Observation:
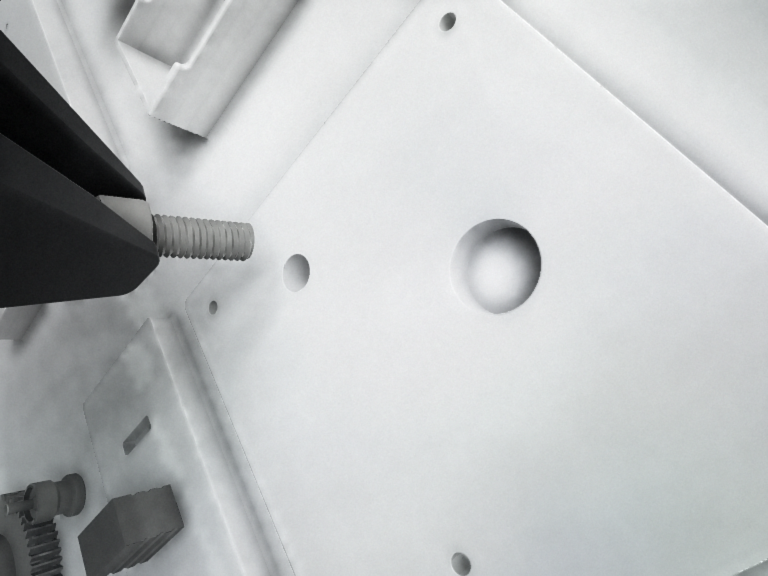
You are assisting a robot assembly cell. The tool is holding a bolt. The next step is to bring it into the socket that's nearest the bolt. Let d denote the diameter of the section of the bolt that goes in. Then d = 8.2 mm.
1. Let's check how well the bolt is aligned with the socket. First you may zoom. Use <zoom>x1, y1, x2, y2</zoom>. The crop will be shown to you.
<zoom>120, 110, 370, 360</zoom>
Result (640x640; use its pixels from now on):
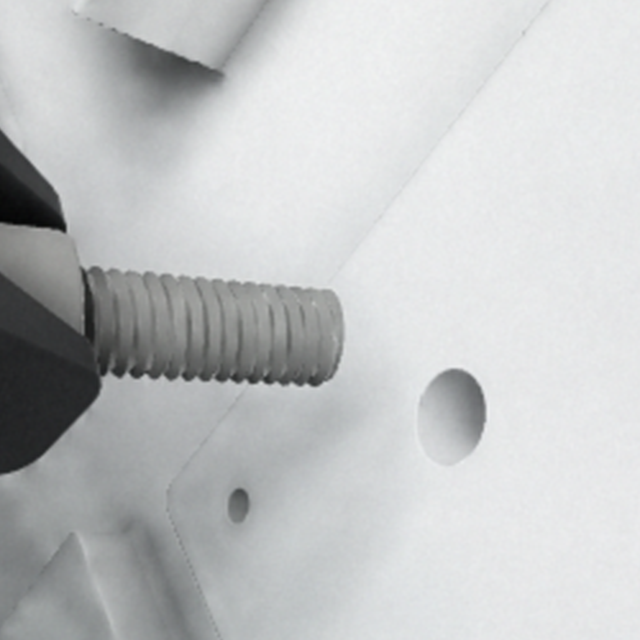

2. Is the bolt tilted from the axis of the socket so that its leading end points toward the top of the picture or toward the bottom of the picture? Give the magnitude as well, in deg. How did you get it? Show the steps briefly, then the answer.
Leading end at (324, 338)
20 mm back along its center line: (65, 319)
If it were straight, that would be at (98, 290)
The difference has a component of 34.0 px toward the bottom of the picture
At about 13.88 px/mm, that's 34.0 / 13.88 = 2.4 mm
Its back end leans asin(2.4 / 20) = 7° that way, so its leading end points toward the top of the picture
Final answer: Up, 7°

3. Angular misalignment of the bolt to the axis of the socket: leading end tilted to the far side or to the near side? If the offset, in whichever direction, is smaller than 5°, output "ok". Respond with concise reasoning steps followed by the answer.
If it were straight, the bolt would be seen about 52° from end-on
It's seen about 67° from end-on
Its back end leans 67 - 52 = 15° to the far side, so its leading end points to the near side
Final answer: Near side

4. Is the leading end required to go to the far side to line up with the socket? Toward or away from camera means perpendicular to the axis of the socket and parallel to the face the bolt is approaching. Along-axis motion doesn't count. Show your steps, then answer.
Leading end at (324, 338), socket at (448, 417)
Gap along the axis ≈ 14.9 mm
Pushed straight in, it lands at (452, 365)
Its miss has a component of 6.3 px to the far side
Scale that way ≈ 7.62 px/mm
Offset = 6.3 / 7.62 = 0.8 mm
Final answer: No

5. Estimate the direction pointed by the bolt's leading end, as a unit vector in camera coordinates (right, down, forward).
[0.78, 0.01, 0.63]

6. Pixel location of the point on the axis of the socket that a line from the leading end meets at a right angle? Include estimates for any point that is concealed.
(320, 395)

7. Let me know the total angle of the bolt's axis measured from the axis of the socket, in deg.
16°
